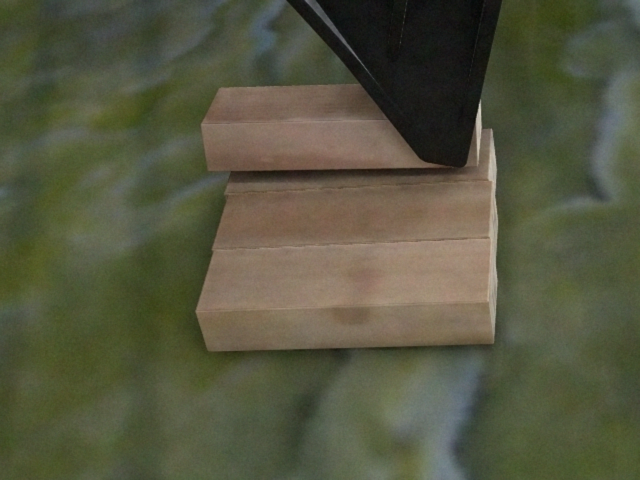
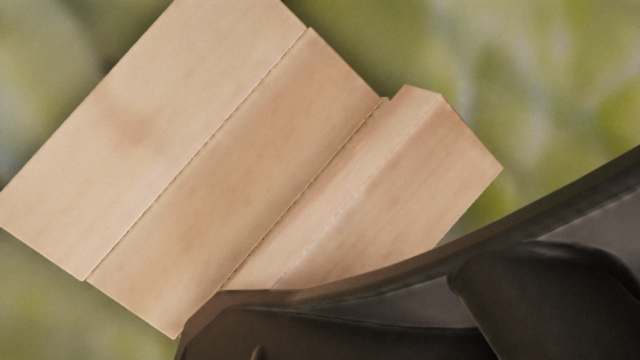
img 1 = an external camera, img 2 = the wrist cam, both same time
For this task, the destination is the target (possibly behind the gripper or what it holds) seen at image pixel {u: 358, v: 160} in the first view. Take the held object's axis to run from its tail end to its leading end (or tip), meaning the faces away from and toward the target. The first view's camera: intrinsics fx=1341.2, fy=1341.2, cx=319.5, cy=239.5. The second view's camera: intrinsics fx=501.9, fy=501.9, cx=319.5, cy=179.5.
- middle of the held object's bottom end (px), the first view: (345, 149)
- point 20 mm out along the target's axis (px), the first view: (347, 102)
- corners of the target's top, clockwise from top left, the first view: (238, 142), (493, 127), (490, 180), (222, 194)
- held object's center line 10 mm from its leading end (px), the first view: (342, 117)
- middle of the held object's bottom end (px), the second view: (329, 239)
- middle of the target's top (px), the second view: (320, 245)
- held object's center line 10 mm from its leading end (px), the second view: (345, 258)
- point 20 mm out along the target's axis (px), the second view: (345, 274)
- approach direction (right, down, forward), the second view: [-0.25, -0.16, 0.95]
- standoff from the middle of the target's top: 5.1 mm
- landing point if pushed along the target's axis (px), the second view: (323, 233)
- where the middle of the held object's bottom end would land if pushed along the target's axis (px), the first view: (348, 164)
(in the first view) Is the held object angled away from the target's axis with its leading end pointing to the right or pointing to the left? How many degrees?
left, 5 degrees
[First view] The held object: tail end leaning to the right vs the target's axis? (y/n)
yes
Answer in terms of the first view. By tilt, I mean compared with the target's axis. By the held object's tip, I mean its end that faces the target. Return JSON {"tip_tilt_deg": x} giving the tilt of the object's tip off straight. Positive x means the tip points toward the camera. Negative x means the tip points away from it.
{"tip_tilt_deg": 9}
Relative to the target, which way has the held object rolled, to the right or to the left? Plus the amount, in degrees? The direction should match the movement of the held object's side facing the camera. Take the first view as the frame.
right, 1 degree
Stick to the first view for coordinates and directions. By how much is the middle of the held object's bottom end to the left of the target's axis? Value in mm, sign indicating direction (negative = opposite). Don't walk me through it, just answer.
2.9
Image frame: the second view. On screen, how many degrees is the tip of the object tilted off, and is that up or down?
9°, up
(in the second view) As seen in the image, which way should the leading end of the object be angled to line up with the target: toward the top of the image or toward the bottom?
bottom
